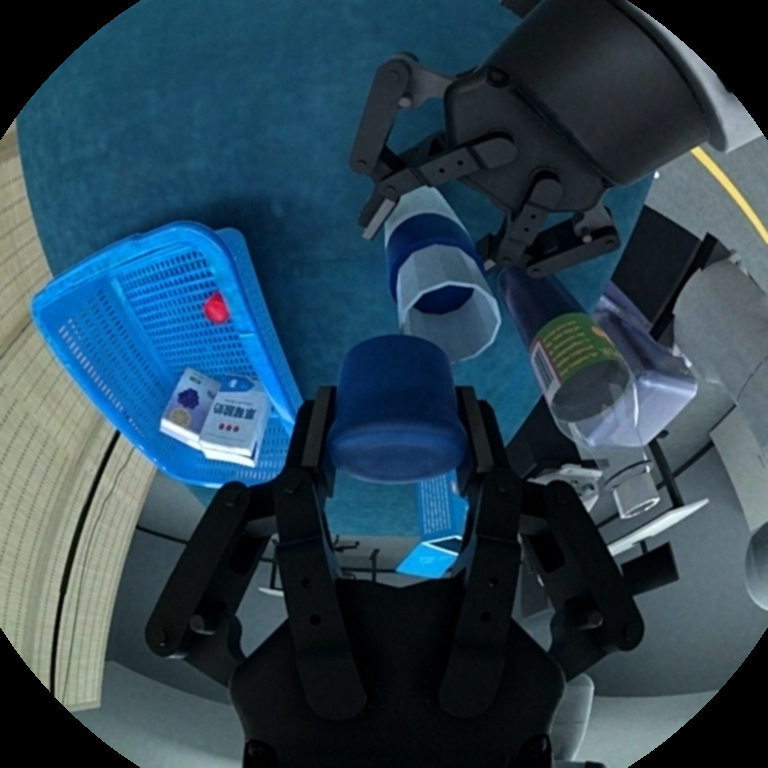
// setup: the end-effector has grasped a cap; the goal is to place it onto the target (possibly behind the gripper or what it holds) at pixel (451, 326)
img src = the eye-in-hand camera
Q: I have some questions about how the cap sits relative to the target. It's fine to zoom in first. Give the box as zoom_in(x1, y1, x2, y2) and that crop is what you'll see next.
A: zoom_in(220, 230, 540, 550)
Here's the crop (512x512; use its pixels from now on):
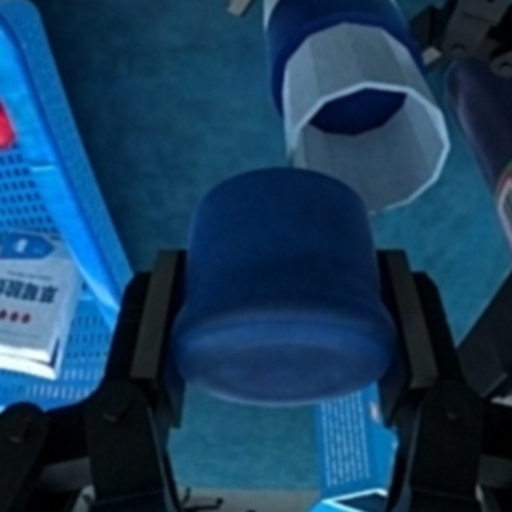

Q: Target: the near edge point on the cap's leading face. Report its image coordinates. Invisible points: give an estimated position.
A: (264, 168)

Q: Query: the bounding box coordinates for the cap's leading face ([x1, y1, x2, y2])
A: [191, 166, 370, 281]

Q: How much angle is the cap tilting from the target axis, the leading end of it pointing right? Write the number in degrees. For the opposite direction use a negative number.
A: +1

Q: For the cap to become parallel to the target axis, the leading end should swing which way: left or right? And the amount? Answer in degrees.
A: 1 degree left

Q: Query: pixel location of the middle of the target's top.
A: (370, 154)

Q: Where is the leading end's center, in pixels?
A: (280, 231)

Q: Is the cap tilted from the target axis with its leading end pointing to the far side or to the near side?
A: Near side

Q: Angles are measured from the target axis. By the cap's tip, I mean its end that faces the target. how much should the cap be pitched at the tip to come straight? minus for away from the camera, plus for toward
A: -6°

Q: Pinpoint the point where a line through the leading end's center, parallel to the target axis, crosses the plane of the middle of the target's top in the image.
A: (280, 216)

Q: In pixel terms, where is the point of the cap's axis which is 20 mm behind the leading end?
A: (282, 300)

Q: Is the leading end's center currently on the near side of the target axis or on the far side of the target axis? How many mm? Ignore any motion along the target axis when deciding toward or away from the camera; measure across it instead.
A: 16.0 mm to the far side

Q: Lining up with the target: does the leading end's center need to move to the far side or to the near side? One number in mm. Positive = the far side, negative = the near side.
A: -16.0

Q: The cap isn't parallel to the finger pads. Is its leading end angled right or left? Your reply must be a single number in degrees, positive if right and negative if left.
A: 0

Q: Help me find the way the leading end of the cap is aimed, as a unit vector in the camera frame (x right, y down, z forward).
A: [0.00, -0.80, 0.61]

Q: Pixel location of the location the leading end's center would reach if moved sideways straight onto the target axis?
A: (374, 169)
